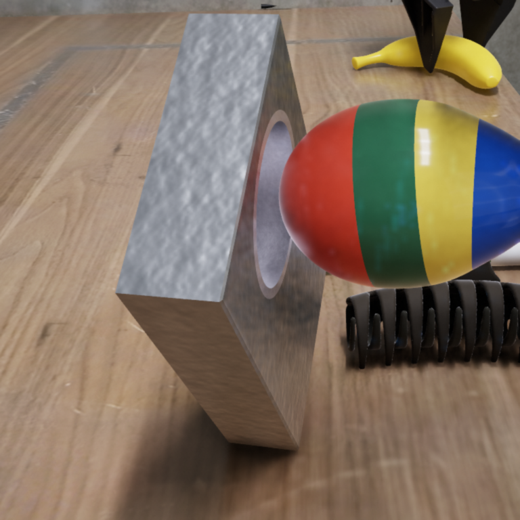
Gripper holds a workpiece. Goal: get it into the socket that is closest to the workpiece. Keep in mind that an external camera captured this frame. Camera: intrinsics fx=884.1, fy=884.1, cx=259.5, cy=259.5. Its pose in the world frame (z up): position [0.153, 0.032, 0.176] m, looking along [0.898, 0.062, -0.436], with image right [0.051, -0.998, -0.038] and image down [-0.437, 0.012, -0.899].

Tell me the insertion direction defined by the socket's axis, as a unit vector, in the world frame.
[0.19, 0.98, 0.00]
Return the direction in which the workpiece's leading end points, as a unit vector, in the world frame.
[0.20, 0.98, -0.09]
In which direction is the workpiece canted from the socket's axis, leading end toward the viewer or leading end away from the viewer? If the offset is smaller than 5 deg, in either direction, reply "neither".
neither
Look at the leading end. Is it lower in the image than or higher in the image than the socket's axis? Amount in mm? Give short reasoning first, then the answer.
Leading end at (281,197), socket at (276,205)
Gap along the axis ≈ 2.3 mm
Pushed straight in, it lands at (274,197)
Its miss has a component of 7.8 px toward the top of the picture
Scale that way ≈ 3.14 px/mm
Offset = 7.8 / 3.14 = 2.5 mm
Answer: 2.5 mm higher
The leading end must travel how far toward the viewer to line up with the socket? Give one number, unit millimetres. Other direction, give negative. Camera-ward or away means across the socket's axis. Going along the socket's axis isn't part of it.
-4.7
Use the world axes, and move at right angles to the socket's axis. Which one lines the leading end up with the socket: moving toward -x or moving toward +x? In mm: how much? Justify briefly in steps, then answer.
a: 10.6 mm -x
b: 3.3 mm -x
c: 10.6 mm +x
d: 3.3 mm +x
Move toward the bottom of the picture ≈ 2.5 mm, along [-0.38, 0.07, -0.92]
Move away from the viewer ≈ 4.7 mm, along [0.91, -0.18, -0.39]
x: 2.5 × -0.38 + 4.7 × 0.91 = 3.3 mm
Answer: d
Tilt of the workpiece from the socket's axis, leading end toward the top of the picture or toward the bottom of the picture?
down
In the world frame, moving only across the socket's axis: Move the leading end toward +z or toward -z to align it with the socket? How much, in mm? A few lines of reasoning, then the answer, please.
Move toward the bottom of the picture ≈ 2.5 mm, along [-0.38, 0.07, -0.92]
Move away from the viewer ≈ 4.7 mm, along [0.91, -0.18, -0.39]
z: 2.5 × -0.92 + 4.7 × -0.39 = -4.1 mm
Answer: 4.1 mm -z
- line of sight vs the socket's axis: 77 deg
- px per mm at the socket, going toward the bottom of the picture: 3.1
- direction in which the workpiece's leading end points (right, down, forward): [-0.96, 0.00, 0.28]
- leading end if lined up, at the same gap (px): (283,205)
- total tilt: 5 deg
